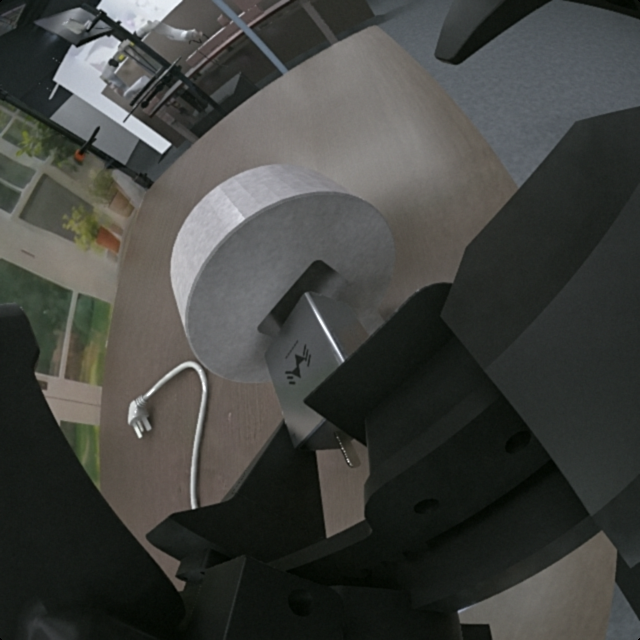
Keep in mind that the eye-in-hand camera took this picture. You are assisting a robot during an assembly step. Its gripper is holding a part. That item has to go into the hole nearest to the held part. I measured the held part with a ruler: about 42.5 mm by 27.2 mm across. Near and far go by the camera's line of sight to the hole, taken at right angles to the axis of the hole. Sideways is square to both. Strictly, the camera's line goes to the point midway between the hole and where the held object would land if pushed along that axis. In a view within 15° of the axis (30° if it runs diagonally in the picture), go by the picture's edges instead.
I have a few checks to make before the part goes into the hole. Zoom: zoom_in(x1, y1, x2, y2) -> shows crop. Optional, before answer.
zoom_in(120, 160, 460, 500)
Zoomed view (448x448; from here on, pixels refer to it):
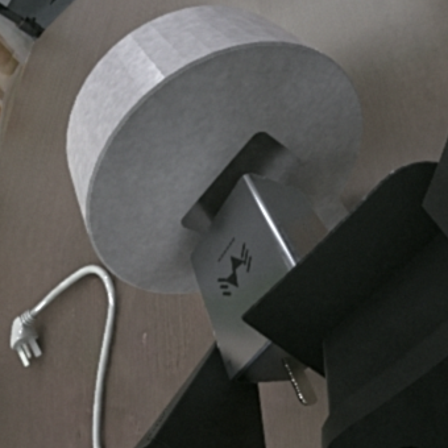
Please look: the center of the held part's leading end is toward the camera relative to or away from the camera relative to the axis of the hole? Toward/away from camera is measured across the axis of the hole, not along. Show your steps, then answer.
Leading end at (245, 226), hole at (242, 191)
Gap along the axis ≈ 8.3 mm
Pushed straight in, it lands at (234, 211)
Its miss has a component of 11.4 px away from the camera
Scale that way ≈ 1.72 px/mm
Offset = 11.4 / 1.72 = 6.6 mm
=> Away
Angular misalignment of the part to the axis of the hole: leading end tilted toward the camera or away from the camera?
Away
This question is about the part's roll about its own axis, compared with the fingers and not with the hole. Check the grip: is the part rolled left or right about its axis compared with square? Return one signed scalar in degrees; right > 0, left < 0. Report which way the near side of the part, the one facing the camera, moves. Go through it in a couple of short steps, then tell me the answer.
Across its leading end, its midline runs from (217, 266) to (277, 180)
Square in the fingers, that would run from (209, 264) to (284, 184)
So it's rolled about 10° left
=> -10
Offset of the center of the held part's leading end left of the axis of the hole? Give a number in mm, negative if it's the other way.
6.7
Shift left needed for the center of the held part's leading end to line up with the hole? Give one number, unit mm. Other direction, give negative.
-6.7
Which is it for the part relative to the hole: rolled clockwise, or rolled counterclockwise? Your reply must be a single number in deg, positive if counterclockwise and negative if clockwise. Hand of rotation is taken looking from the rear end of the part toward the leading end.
13
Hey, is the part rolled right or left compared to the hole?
Left
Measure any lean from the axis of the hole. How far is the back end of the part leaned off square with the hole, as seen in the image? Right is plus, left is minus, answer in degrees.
-7°
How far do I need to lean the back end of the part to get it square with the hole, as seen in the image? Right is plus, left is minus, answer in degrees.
7°
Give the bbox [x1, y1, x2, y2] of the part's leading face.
[186, 168, 305, 271]
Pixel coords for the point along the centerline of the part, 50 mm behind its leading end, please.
(299, 340)
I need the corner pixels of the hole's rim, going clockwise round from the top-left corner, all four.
(259, 127), (303, 160), (228, 243), (176, 224)
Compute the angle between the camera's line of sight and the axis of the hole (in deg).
50°
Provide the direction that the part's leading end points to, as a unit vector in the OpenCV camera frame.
[-0.34, -0.63, 0.70]
